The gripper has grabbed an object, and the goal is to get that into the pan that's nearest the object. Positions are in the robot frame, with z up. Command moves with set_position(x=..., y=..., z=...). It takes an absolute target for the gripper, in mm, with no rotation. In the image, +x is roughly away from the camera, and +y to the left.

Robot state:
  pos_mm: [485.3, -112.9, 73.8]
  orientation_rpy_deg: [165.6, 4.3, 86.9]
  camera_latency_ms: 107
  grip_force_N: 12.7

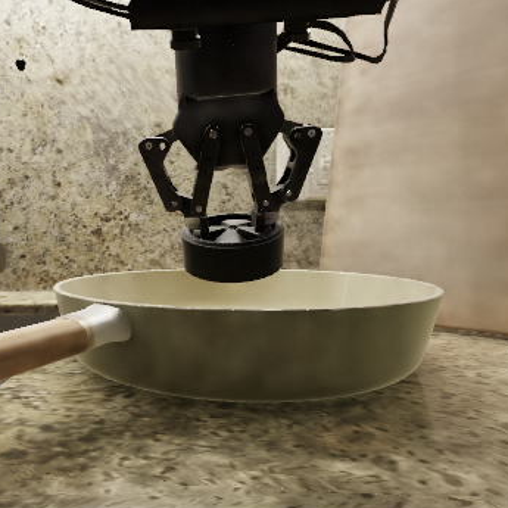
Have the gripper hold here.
set_position(x=485.3, y=-112.9, z=73.8)

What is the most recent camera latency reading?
107 ms
